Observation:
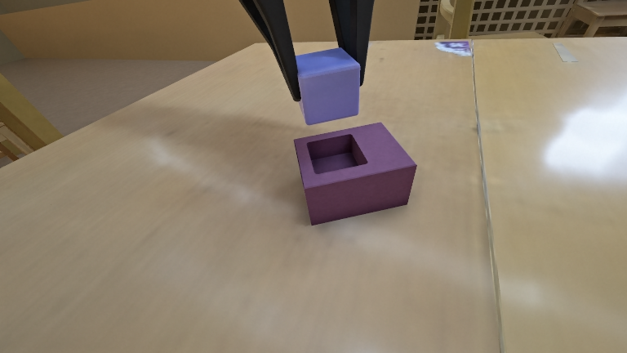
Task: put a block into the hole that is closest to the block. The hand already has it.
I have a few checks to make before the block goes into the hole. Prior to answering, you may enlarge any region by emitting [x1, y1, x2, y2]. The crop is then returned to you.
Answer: [250, 50, 410, 210]
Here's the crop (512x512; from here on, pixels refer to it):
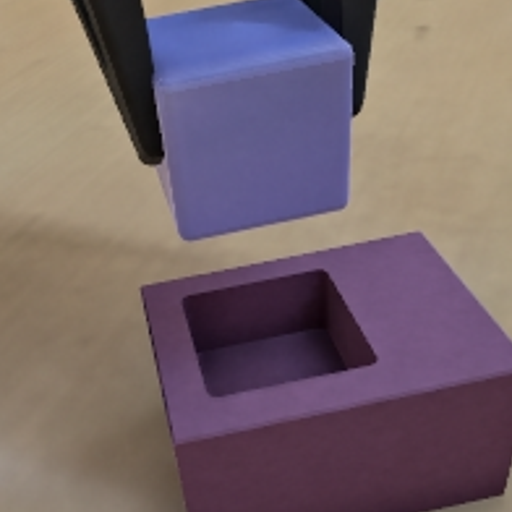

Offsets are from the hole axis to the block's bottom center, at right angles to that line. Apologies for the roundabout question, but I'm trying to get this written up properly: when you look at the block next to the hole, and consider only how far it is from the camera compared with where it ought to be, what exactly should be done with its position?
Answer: Move it closer to the camera

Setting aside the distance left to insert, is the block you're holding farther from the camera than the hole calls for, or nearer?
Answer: Farther

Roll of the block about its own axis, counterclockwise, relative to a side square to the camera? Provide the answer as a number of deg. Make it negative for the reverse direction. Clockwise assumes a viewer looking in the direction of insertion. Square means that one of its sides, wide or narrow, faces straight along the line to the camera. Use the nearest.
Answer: +12

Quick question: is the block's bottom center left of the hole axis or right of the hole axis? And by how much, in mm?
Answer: left, 3.1 mm

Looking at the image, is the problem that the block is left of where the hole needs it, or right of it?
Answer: It's left of it.

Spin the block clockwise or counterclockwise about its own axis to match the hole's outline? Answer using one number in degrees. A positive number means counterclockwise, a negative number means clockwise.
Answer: -1
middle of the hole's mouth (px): (272, 327)
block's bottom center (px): (245, 188)
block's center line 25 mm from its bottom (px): (233, 38)
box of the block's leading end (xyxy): [153, 138, 351, 247]
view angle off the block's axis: 62°
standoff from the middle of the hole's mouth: 27.2 mm
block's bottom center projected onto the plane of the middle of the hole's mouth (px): (255, 313)
